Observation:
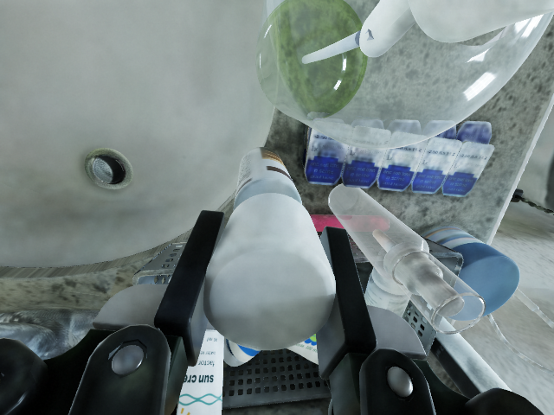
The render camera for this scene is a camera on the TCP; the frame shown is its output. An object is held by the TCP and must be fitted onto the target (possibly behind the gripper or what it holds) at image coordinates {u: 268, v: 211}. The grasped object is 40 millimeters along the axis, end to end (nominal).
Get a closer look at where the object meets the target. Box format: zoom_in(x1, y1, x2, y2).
zoom_in(160, 110, 440, 390)
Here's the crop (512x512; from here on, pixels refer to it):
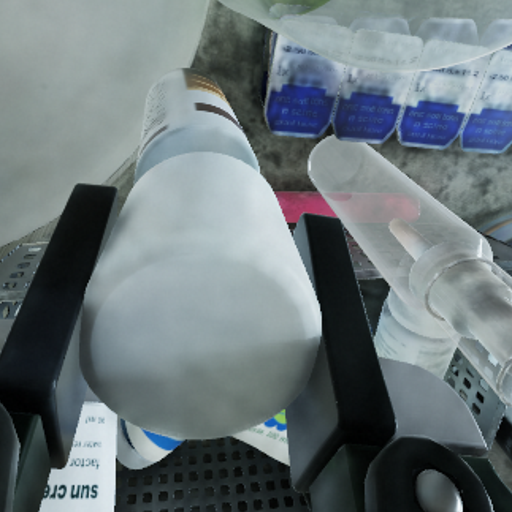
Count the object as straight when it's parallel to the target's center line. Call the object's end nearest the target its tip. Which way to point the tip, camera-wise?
Toward the camera.
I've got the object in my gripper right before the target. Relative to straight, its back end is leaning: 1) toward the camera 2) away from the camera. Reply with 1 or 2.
1
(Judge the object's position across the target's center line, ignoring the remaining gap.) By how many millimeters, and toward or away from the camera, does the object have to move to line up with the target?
2.3 mm away from the camera.
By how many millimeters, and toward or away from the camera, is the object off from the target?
2.3 mm toward the camera.
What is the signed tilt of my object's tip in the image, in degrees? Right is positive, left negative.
4°
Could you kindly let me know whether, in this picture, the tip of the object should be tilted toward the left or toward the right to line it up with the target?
The tip should be tilted toward the left.
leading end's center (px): (201, 227)
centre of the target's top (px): (197, 185)
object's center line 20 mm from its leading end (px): (200, 274)
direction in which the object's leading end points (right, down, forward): [-0.02, -0.31, 0.95]
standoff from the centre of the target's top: 26.4 mm
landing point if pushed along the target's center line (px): (194, 177)
